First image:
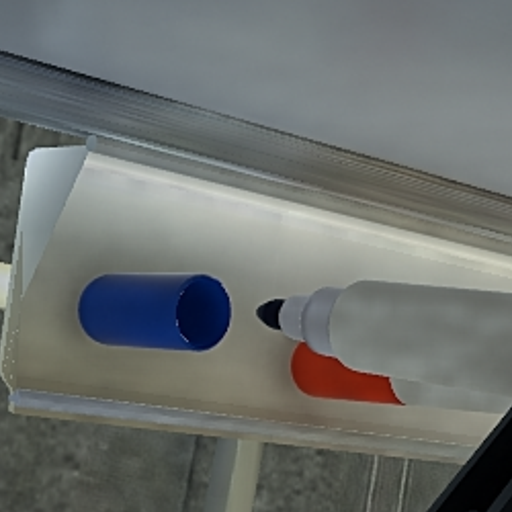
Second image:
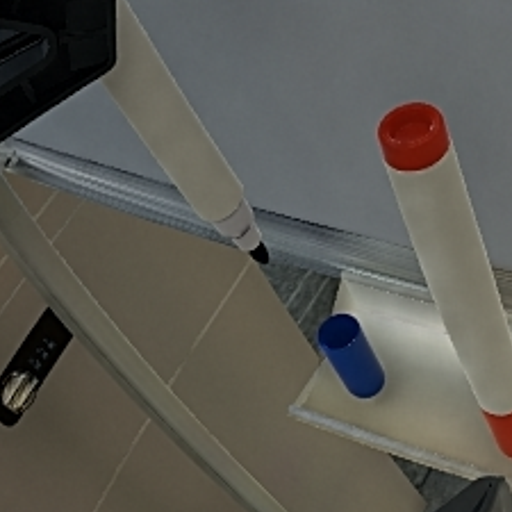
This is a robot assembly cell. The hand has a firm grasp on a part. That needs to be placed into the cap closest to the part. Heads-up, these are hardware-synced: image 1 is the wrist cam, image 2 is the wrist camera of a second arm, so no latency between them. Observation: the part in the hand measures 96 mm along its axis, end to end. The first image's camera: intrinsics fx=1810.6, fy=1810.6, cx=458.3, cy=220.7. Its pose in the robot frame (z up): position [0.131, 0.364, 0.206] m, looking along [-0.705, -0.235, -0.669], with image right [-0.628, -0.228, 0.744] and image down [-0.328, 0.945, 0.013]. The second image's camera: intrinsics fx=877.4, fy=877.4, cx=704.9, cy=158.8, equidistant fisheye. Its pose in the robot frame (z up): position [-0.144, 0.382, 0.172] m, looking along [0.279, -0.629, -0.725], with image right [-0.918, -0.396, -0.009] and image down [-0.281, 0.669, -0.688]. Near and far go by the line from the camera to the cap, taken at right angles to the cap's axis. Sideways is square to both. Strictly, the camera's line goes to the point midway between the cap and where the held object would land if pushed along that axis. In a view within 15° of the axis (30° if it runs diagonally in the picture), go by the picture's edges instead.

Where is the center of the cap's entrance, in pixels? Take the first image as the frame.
[202, 312]
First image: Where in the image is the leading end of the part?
[260, 312]
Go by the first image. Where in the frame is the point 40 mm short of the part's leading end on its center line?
[478, 340]
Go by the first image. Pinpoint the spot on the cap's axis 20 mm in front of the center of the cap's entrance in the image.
[302, 319]
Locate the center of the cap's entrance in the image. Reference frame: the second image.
[338, 332]
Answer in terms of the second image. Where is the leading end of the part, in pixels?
[266, 262]
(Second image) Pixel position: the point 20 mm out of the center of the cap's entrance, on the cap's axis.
[307, 280]
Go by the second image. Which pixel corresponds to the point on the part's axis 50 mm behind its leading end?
[146, 92]
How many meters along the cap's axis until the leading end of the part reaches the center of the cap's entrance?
0.0227 m
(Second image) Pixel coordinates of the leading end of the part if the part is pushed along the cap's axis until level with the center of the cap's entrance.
[303, 321]
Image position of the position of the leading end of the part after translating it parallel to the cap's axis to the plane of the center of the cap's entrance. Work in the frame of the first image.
[146, 304]
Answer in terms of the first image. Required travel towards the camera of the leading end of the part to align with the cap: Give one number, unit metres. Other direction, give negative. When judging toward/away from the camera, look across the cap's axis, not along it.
-0.0098
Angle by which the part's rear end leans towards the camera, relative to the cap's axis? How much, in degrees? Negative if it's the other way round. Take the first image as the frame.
5.2
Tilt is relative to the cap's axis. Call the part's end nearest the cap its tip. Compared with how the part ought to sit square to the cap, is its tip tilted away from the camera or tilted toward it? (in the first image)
Away from the camera
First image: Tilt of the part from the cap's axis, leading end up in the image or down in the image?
up
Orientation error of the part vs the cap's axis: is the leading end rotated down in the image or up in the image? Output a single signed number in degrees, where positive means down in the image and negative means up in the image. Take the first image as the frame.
-2.1
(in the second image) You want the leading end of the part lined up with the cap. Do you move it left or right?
right
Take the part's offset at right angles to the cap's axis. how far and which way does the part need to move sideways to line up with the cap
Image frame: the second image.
5.7 mm right
